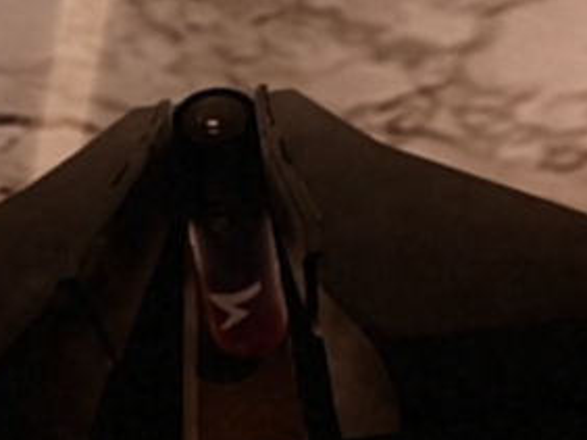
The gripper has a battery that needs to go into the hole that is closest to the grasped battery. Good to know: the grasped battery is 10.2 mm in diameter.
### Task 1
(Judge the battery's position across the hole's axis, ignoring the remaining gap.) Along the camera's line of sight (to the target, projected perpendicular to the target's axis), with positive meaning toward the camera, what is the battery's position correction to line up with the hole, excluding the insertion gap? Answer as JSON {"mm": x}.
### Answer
{"mm": -2.0}
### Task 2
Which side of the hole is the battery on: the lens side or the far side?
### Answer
the lens side
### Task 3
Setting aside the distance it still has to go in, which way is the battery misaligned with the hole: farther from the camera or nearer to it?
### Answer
Nearer
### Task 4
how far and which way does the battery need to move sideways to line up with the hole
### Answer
3.7 mm left
